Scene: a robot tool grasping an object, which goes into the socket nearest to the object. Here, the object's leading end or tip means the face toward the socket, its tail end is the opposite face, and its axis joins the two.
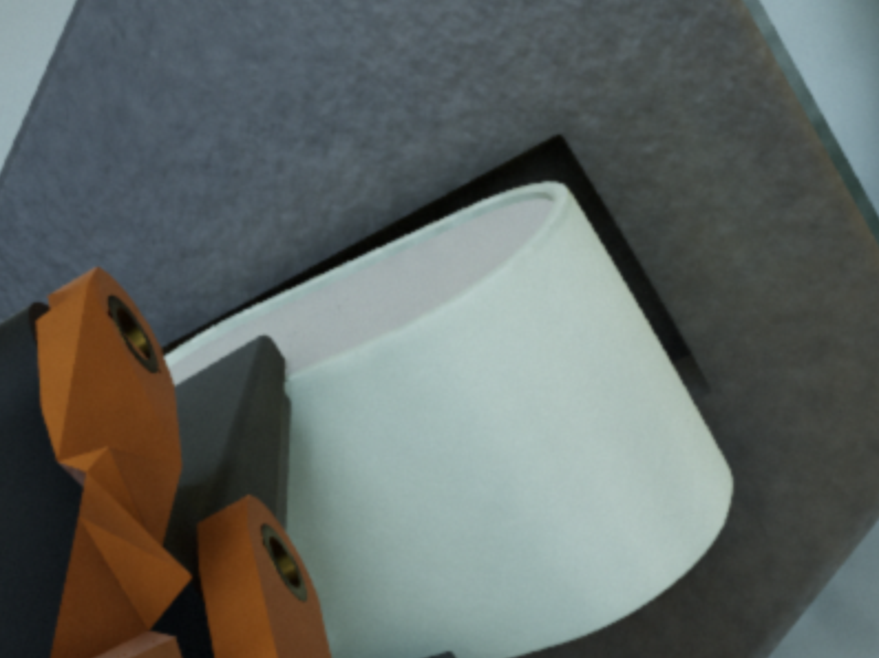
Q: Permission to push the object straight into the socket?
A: Not yet. Swing the object's tail end 4.9 degrees right and 7.7 degrees towards the camera, pivoting on its leading end. Move the object 3 mm left and 5 mm away from the camera. Then push it straight in.
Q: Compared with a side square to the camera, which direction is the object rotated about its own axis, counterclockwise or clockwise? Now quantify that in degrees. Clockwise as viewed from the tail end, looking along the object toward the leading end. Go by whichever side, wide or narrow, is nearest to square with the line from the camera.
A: clockwise, 32.8 degrees
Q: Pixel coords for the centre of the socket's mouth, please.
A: (405, 381)
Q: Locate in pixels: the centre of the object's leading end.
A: (430, 384)
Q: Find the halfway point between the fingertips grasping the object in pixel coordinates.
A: (300, 551)
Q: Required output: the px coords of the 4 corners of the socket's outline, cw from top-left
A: (118, 370), (562, 131), (716, 393), (270, 595)
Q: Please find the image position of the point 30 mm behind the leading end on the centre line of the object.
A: (360, 504)
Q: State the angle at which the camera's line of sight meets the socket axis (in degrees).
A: 26.5 degrees
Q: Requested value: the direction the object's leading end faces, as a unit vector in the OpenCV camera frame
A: [0.32, -0.40, 0.86]
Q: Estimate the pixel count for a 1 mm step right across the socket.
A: 6.9
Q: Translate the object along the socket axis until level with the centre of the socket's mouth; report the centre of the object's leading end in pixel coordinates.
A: (439, 360)
